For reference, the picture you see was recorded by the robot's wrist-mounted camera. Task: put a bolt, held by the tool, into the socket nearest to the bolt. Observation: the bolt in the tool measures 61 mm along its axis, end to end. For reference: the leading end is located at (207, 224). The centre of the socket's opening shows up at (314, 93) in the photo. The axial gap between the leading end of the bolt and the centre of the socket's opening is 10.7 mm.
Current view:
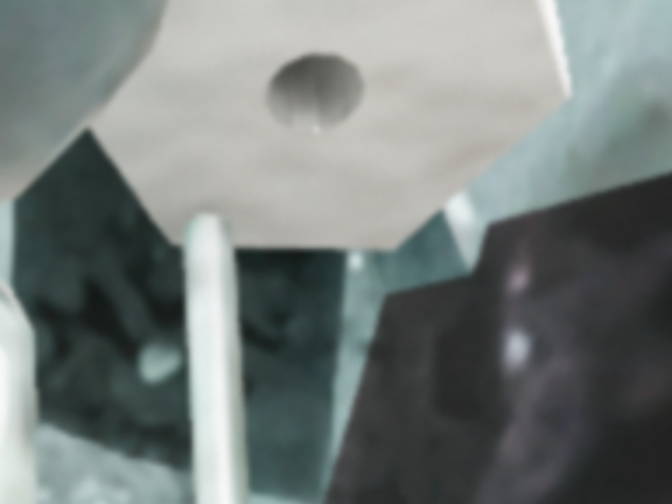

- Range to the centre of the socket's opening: 13.1 cm
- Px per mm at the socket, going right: 11.6
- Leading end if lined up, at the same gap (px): (321, 184)
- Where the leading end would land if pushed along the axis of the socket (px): (205, 135)
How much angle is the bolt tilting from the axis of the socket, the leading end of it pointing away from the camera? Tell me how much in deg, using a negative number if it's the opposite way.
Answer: -10
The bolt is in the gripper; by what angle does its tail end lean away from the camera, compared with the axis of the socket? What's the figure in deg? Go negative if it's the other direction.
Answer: 10
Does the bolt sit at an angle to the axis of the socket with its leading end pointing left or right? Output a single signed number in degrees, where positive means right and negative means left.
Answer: -1
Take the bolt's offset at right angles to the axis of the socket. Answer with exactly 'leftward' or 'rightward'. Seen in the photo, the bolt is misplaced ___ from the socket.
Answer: leftward
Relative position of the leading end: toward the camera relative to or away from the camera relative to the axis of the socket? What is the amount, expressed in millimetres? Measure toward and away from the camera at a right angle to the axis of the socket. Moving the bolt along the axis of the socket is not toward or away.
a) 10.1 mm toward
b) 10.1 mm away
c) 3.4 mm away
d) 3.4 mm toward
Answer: c
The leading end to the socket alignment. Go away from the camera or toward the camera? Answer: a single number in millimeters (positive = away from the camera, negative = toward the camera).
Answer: -3.4
